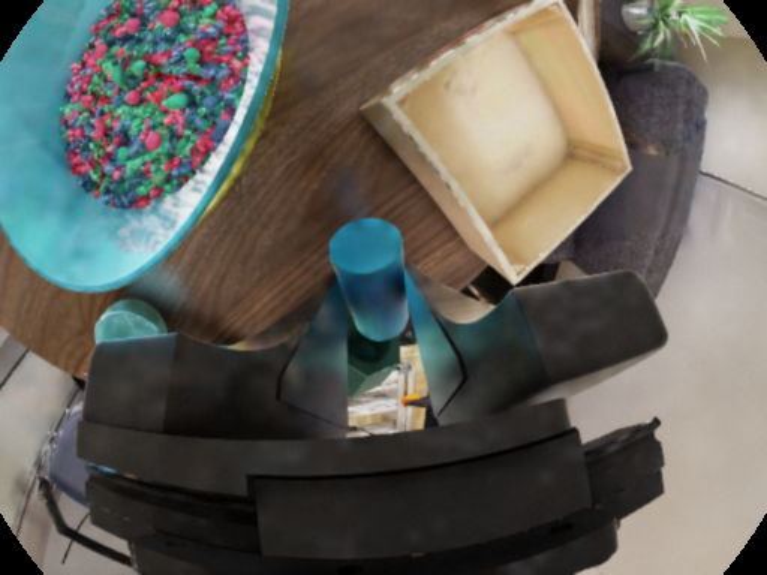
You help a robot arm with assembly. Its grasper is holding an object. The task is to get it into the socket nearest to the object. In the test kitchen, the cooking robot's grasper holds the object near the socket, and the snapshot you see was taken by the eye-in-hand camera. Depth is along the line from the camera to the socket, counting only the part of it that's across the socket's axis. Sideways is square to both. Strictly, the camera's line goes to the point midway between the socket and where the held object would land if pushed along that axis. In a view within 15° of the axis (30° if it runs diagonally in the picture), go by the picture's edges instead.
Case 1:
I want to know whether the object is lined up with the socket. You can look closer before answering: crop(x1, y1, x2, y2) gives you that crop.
crop(270, 180, 460, 370)
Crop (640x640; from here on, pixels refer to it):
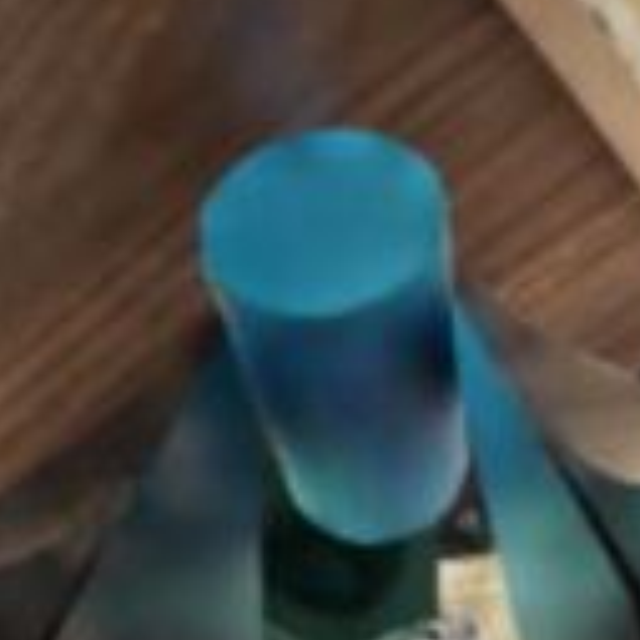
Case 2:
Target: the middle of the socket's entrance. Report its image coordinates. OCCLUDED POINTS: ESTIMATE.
[329, 540]
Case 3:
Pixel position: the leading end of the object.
[376, 462]
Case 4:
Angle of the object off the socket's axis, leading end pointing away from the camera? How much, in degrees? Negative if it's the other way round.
14
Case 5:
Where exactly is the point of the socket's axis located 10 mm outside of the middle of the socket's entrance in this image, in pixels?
[344, 515]
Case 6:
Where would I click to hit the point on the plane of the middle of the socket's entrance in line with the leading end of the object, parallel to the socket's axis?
[329, 544]
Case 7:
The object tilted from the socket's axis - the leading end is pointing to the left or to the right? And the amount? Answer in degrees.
19° right
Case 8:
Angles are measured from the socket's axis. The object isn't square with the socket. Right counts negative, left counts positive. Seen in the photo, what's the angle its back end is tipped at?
19°
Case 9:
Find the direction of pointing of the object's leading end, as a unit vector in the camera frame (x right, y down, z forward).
[0.10, 0.56, 0.82]
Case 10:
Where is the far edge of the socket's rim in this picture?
[362, 483]
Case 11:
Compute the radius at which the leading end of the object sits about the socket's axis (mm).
0.9
